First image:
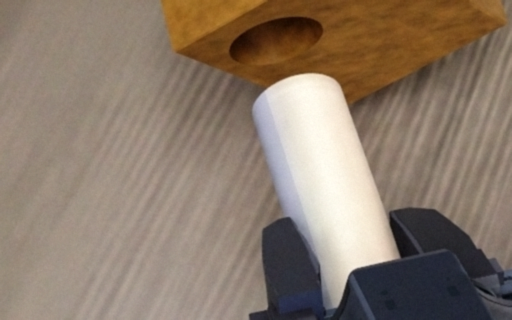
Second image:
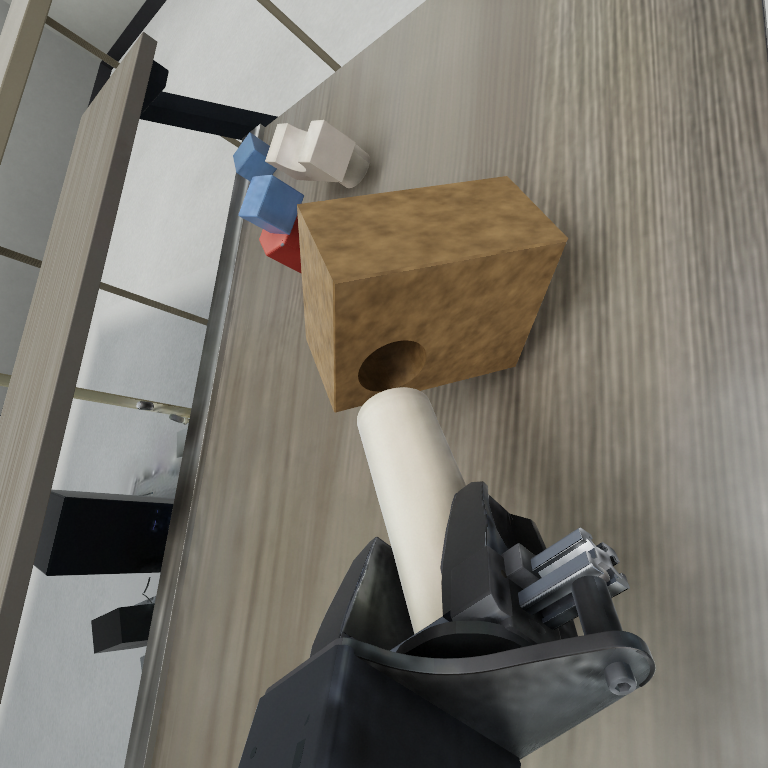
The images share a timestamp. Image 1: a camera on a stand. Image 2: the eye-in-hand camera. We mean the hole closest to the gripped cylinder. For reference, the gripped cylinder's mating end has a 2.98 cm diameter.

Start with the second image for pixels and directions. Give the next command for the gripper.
Swing the gripped cylinder's rear end 4.4° right and 8.7° away from the camera, pivoting on its leading end. Shift the gripped cylinder 8.0 mm right and 11.0 mm away from the camera. Then guide it straight in.
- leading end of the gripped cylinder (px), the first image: [296, 100]
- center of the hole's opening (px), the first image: [276, 41]
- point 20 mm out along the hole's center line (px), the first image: [290, 94]
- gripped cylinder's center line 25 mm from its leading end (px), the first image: [317, 165]
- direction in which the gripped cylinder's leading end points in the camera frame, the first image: [-0.25, -0.82, 0.52]
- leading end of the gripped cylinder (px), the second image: [393, 413]
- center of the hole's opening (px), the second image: [392, 367]
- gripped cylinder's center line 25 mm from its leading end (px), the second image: [411, 464]
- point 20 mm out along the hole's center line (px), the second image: [410, 401]
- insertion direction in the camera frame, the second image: [-0.35, -0.74, 0.58]
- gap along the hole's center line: 28.4 mm
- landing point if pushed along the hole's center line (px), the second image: [369, 361]
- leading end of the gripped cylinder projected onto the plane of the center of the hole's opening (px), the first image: [275, 23]
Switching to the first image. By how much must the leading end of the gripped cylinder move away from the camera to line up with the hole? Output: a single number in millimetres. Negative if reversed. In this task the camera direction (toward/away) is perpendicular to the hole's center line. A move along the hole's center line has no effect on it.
13.5
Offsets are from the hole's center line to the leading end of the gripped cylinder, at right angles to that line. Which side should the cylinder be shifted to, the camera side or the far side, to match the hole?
The far side, 13.5 mm.
